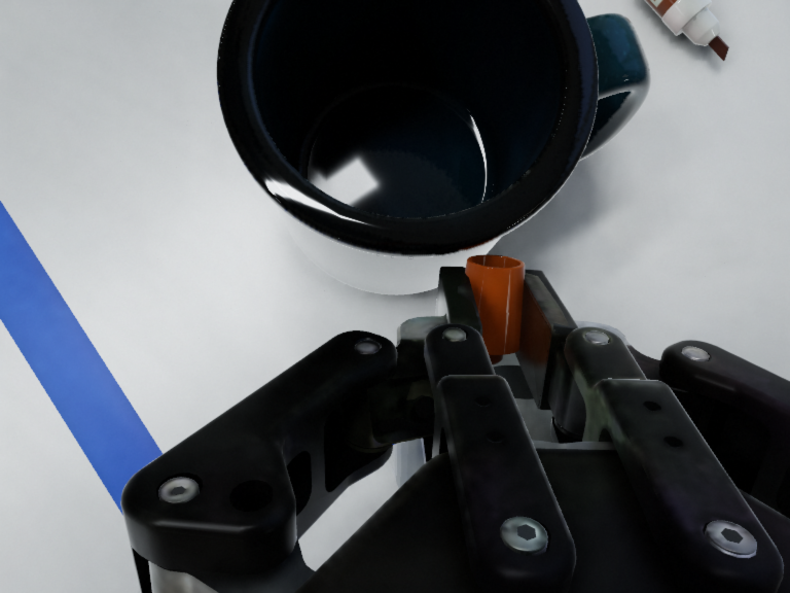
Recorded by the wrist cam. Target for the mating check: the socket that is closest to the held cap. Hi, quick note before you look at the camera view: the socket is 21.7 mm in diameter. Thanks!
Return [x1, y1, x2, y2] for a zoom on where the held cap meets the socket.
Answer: [370, 230, 610, 470]
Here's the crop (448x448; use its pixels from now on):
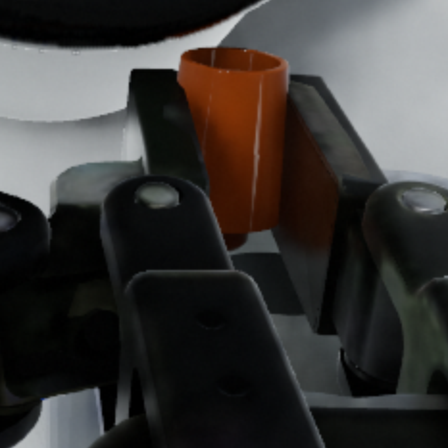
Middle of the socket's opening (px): (276, 281)
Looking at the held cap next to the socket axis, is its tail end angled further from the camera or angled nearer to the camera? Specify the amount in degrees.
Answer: 1° further
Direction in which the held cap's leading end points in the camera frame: [-0.05, 0.95, 0.30]
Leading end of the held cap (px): (216, 243)
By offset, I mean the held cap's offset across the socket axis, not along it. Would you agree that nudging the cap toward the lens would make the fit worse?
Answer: Yes
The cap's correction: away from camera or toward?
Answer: Away from the camera.
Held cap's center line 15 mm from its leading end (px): (225, 148)
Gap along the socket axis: 6.6 mm
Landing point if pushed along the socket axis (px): (213, 283)
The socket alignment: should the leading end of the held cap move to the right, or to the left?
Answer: Right
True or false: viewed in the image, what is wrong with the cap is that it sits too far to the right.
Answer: False
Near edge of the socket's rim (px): (275, 314)
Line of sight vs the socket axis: 65°
